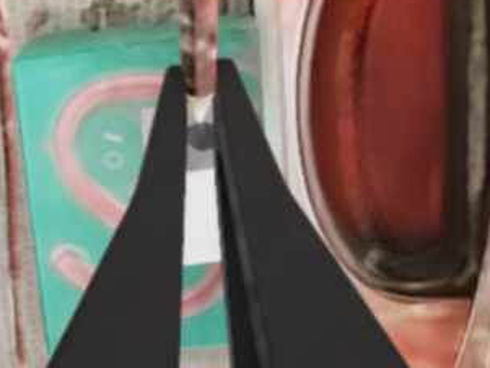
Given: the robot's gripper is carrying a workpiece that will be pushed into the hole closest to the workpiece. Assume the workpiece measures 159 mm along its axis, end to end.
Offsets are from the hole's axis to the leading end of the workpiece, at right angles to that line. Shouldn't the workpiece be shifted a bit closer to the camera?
No
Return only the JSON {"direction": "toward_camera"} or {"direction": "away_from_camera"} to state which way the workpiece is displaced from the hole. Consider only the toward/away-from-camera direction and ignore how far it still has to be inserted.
{"direction": "toward_camera"}
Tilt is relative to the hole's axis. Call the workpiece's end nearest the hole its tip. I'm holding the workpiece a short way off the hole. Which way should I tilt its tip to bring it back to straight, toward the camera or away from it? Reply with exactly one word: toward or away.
toward
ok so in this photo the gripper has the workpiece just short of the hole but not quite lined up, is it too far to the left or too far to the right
too far to the left
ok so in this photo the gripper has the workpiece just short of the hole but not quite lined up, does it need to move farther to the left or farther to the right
farther to the right
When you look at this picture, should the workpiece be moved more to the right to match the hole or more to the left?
right
